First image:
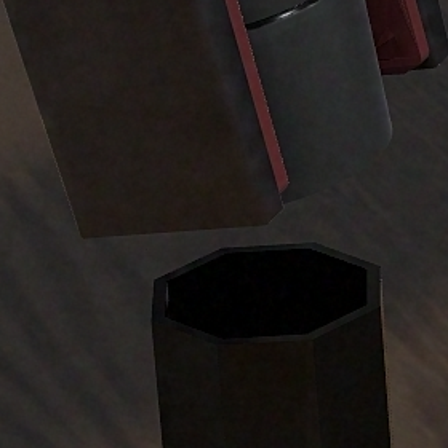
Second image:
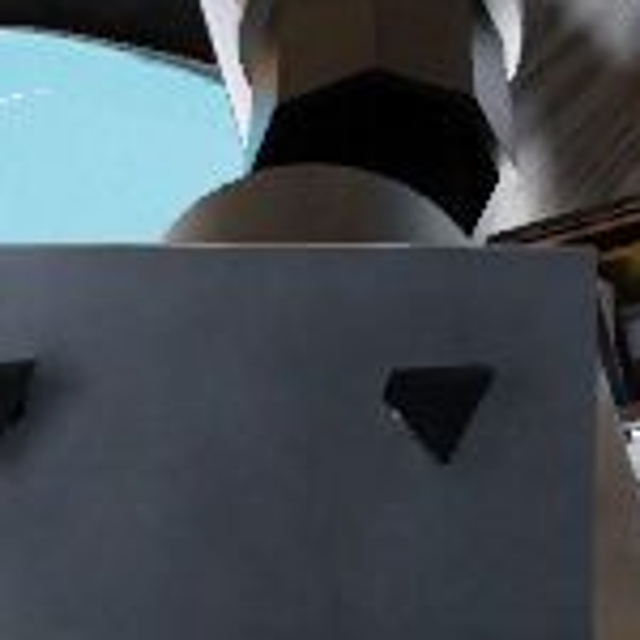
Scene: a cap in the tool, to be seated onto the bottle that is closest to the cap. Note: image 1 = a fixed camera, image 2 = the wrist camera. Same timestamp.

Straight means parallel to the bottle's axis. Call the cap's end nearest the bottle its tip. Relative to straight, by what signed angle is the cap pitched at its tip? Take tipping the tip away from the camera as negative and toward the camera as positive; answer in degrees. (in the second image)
-8°
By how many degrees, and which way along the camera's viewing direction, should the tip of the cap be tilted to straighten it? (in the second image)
8° toward the camera
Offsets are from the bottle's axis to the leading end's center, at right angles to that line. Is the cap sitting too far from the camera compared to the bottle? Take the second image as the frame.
Yes
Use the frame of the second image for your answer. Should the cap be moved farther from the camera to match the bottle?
No
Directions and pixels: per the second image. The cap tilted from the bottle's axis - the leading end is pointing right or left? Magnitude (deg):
Right, 1°
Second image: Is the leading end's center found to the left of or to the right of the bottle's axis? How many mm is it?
Left, 6 mm
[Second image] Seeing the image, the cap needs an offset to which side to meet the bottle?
The right
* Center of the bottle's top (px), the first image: (265, 292)
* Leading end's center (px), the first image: (243, 159)
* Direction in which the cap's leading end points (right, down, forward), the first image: [0.22, 0.90, 0.36]
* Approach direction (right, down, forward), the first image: [0.10, 0.90, 0.43]
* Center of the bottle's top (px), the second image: (379, 180)
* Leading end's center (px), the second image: (315, 320)
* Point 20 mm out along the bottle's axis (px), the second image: (381, 317)
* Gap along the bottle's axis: 18 mm
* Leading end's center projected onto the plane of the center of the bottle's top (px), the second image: (319, 196)
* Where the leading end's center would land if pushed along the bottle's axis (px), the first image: (257, 317)
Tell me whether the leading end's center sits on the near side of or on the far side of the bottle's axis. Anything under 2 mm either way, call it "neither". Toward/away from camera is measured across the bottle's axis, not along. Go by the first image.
Near side
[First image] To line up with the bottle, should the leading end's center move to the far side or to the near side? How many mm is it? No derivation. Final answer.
Far side, 6 mm
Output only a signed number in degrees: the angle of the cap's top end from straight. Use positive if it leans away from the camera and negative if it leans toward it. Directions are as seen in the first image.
3
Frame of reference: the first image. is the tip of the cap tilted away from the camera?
no
